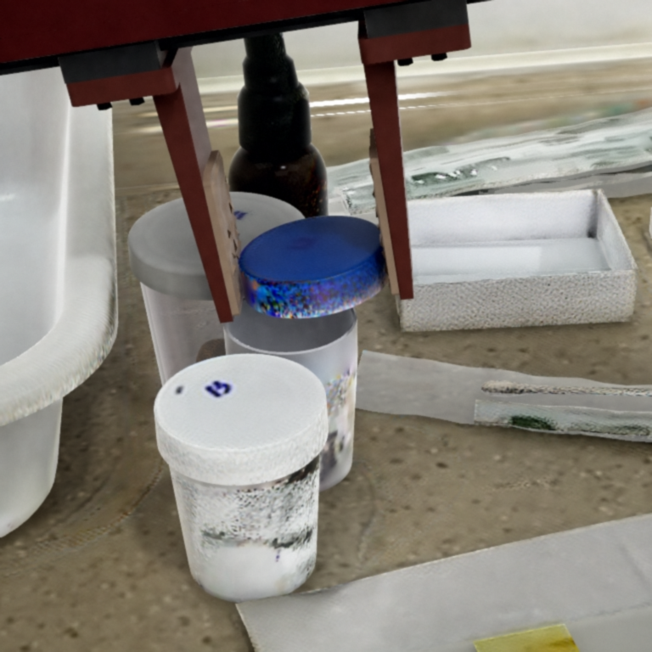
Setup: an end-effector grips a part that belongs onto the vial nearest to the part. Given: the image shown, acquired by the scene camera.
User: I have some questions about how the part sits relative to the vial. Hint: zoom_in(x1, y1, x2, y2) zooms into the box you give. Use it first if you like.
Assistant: zoom_in(120, 120, 480, 480)
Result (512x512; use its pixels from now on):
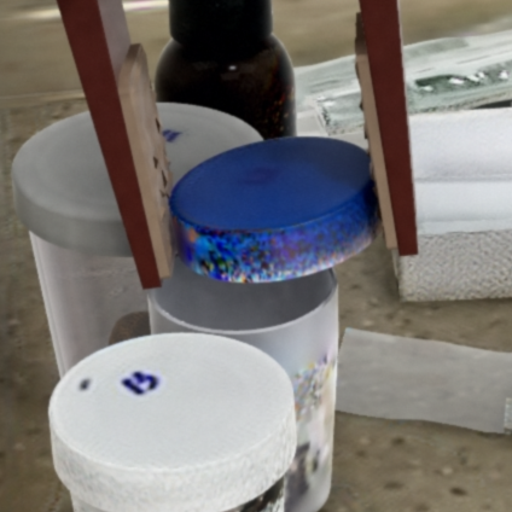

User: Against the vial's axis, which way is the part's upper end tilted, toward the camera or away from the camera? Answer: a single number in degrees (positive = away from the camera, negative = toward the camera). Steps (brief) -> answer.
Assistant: If it were straight, the part would be seen about 61° from end-on
It's seen about 63° from end-on
Its upper end leans 63 - 61 = 2° away from the camera, so its lower end points toward the camera
Answer: 2

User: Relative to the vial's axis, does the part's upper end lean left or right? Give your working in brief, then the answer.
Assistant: Lower end at [281, 230]
10 mm back along its center line: [272, 184]
If it were straight, that would be at [279, 184]
The difference has a component of 6.8 px left
At about 5.33 px/mm, that's 6.8 / 5.33 = 1.3 mm
Its upper end leans asin(1.3 / 10) = 7° that way, so its lower end points right
Answer: left

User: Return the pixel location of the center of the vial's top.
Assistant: [242, 281]

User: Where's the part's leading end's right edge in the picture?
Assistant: [386, 213]

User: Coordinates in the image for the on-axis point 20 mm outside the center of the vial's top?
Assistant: [237, 190]

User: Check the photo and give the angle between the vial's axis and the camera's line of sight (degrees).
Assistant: 59

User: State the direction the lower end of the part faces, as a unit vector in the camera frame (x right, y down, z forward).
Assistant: [0.16, 0.86, 0.47]

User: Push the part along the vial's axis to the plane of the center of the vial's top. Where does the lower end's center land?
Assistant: [283, 276]
